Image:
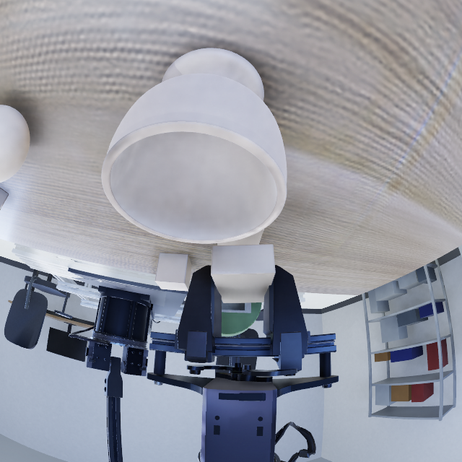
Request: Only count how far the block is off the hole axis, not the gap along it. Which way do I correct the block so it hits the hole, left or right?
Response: left

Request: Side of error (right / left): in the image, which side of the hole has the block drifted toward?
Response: Right

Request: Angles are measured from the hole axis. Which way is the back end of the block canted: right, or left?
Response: It's canted left.

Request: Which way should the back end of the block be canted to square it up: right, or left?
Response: It should be canted right.

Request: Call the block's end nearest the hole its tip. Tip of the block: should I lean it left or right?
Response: Left.

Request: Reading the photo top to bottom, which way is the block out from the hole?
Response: Toward the bottom

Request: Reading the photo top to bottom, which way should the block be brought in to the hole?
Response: Toward the top
